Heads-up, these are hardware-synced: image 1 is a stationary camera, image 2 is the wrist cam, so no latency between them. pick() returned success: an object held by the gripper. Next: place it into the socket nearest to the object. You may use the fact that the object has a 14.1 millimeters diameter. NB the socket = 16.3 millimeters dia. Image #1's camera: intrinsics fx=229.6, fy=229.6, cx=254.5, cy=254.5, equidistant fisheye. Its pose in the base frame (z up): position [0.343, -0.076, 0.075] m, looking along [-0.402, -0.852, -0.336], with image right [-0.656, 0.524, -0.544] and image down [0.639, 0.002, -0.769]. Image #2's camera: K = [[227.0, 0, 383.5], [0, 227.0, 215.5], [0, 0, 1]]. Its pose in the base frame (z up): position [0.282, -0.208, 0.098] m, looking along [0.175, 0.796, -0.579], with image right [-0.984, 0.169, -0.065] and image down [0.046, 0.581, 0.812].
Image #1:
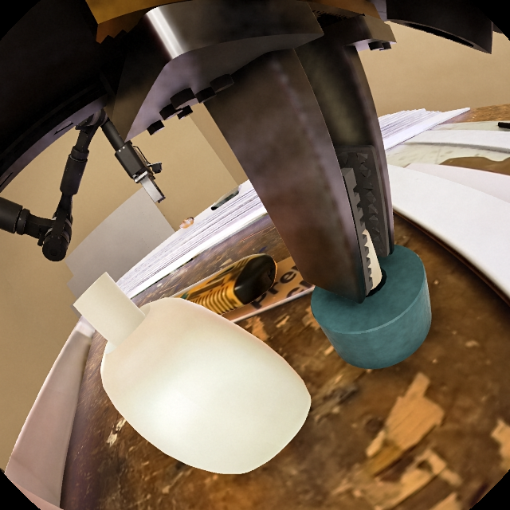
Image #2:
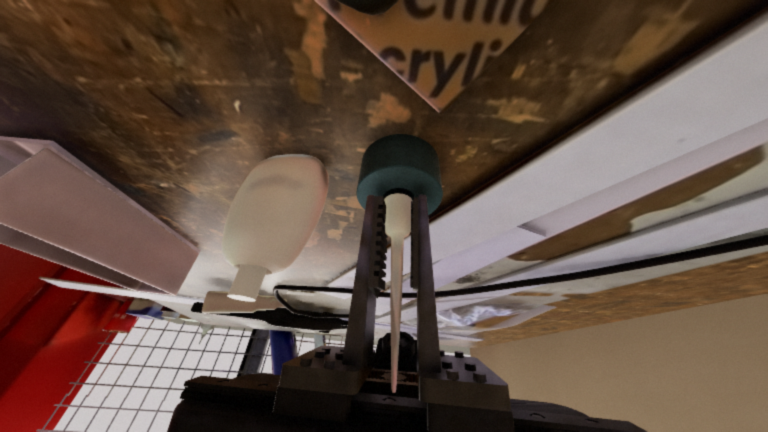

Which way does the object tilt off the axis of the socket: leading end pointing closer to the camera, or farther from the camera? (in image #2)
closer
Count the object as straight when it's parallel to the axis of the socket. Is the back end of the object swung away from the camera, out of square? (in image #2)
Yes
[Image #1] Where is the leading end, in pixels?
(362, 278)
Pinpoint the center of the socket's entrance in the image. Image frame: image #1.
(364, 281)
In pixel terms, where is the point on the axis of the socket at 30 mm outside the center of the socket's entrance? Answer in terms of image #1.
(331, 208)
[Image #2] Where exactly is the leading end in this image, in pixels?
(398, 201)
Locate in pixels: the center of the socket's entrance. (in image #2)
(398, 198)
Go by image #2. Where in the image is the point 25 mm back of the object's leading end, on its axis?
(397, 247)
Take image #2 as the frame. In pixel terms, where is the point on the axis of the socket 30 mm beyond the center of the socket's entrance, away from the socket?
(397, 251)
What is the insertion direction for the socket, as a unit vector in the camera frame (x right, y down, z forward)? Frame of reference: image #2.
[0.06, -0.81, 0.58]
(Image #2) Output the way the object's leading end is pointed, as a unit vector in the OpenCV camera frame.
[0.05, -0.88, 0.47]
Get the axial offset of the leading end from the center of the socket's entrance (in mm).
1.9
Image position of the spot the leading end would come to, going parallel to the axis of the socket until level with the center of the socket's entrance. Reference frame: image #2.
(398, 198)
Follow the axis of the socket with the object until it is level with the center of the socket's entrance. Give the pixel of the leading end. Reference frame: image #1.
(363, 281)
